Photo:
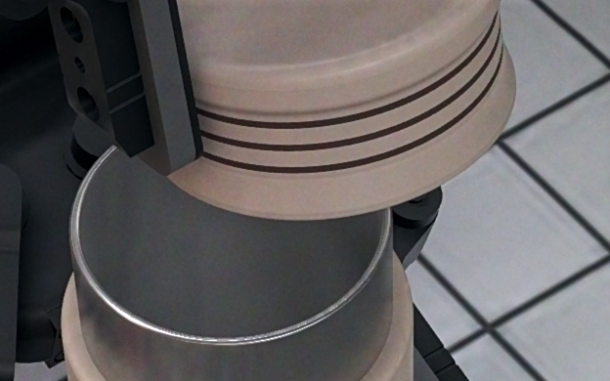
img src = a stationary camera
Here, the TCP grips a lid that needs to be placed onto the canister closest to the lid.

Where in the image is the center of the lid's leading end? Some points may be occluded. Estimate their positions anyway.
(328, 103)

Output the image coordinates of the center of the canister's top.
(230, 218)

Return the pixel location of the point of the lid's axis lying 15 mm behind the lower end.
(318, 33)

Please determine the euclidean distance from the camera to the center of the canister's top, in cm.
54.4 cm

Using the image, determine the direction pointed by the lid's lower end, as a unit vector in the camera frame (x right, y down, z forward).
[0.17, 0.76, 0.63]

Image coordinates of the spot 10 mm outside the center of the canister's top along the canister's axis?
(227, 180)

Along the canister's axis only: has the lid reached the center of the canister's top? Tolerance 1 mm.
No

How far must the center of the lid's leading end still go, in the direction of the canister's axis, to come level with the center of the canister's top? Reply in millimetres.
17 mm

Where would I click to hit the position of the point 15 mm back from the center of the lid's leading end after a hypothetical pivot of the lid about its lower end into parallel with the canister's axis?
(327, 43)

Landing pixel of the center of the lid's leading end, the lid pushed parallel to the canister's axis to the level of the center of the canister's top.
(330, 169)

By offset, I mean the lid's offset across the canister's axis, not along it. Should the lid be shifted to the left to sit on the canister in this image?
Yes

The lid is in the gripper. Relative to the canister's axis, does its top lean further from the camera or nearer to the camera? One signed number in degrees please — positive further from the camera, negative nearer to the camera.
10.3

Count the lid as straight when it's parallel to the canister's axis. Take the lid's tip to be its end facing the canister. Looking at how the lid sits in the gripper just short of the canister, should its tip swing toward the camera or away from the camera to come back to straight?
Its tip should swing 10.3° away from the camera.

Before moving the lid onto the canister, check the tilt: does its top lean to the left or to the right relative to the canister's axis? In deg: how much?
5.3 deg left

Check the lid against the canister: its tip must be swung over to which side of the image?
Left

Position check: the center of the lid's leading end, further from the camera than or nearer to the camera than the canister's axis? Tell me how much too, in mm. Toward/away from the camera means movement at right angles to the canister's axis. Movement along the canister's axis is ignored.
10 mm further
